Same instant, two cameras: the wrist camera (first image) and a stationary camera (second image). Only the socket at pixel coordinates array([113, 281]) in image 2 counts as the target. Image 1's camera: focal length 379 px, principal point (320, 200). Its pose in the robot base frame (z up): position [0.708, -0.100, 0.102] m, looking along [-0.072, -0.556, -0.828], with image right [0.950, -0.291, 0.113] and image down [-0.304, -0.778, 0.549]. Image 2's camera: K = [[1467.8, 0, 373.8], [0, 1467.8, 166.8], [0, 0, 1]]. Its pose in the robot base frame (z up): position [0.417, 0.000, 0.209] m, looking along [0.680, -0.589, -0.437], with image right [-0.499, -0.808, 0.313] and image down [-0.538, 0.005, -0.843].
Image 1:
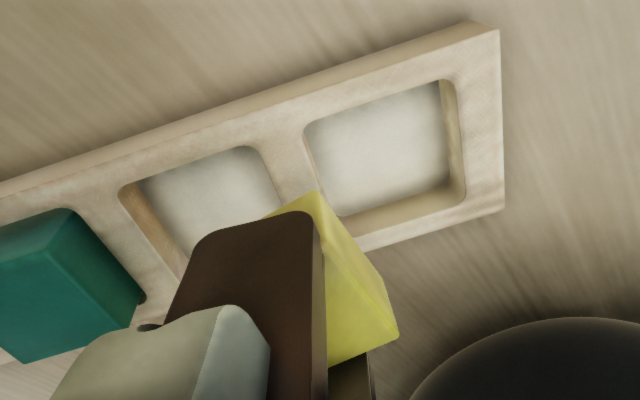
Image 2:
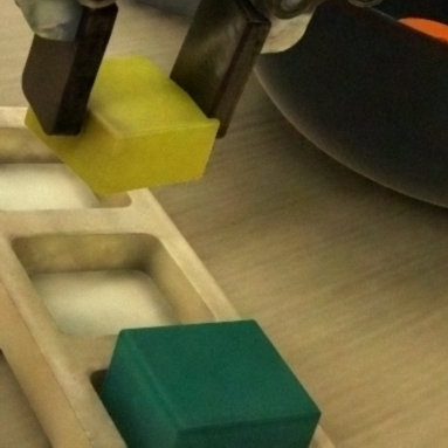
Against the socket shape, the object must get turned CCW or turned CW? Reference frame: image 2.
CW

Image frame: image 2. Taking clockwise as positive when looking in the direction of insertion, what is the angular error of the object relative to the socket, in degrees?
-14°

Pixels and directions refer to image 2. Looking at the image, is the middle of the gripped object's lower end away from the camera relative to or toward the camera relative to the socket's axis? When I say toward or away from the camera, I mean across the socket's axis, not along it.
Away

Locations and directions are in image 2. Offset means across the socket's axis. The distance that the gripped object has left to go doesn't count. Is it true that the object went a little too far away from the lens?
Yes
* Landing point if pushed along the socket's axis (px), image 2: (90, 232)
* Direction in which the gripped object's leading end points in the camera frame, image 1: [-0.09, -0.57, 0.82]
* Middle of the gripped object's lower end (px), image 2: (112, 152)
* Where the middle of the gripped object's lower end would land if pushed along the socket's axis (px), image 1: (286, 208)

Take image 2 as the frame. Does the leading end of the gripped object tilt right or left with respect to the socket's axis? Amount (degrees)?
Left, 1°
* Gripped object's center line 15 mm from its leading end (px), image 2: (129, 99)
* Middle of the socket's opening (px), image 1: (215, 224)
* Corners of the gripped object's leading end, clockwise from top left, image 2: (21, 123), (126, 110), (202, 179), (98, 198)
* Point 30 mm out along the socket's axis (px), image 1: (199, 309)
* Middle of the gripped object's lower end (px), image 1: (291, 267)
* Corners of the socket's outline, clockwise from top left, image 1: (109, 189), (253, 141), (304, 254), (185, 290)

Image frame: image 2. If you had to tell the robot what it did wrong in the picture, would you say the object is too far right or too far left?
I'd say it's too far left.

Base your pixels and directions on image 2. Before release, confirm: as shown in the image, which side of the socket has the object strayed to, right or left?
Left
